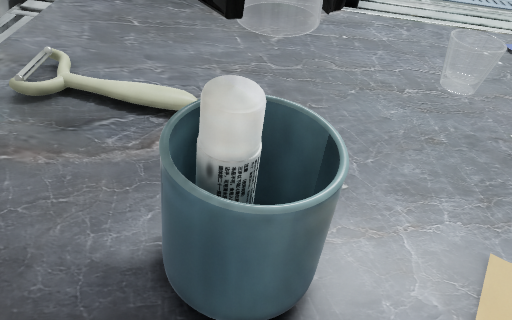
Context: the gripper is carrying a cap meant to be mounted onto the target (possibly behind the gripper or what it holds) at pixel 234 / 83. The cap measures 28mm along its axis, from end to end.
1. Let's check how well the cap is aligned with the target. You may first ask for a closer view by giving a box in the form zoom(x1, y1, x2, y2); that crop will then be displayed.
zoom(190, 0, 360, 170)
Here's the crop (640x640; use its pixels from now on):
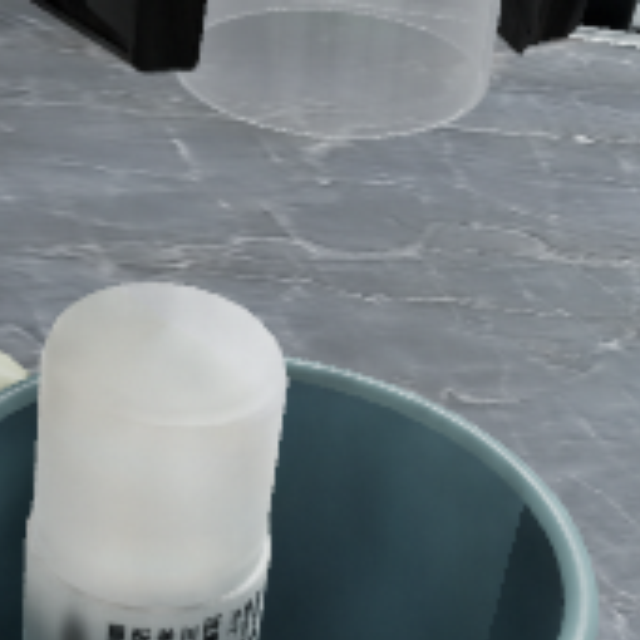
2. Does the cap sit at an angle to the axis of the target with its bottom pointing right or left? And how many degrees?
right, 3 degrees
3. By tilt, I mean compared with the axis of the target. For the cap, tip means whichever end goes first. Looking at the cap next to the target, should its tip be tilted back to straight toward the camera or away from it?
Its tip should be tilted back toward the camera.
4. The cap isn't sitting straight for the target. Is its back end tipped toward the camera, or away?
Toward
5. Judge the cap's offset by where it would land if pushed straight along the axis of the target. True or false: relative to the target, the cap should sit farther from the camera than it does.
True
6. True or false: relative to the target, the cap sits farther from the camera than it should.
False
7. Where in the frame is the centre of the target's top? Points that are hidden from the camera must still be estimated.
(165,314)
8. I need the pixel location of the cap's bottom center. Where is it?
(330,68)
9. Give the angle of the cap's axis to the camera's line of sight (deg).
67 degrees
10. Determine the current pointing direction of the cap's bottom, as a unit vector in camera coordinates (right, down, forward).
[-0.05, 0.75, 0.66]
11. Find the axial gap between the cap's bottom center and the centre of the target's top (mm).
27.0 mm
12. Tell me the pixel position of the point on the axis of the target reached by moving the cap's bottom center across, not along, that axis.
(191,29)
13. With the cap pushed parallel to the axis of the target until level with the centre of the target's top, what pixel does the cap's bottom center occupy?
(287,355)
